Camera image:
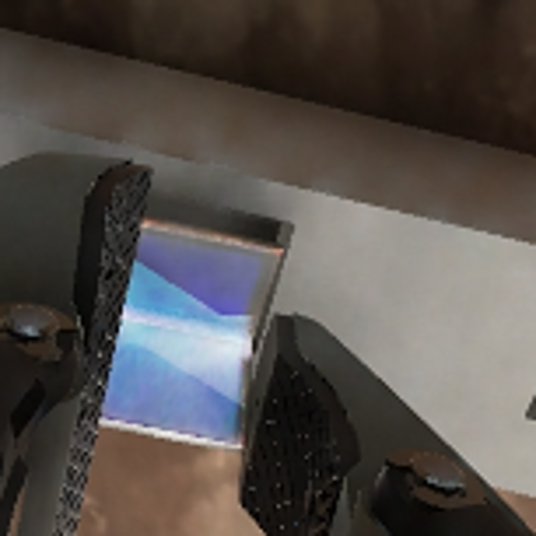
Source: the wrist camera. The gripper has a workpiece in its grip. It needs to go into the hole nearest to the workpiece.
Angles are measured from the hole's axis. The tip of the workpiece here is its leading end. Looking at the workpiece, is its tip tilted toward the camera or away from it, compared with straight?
toward
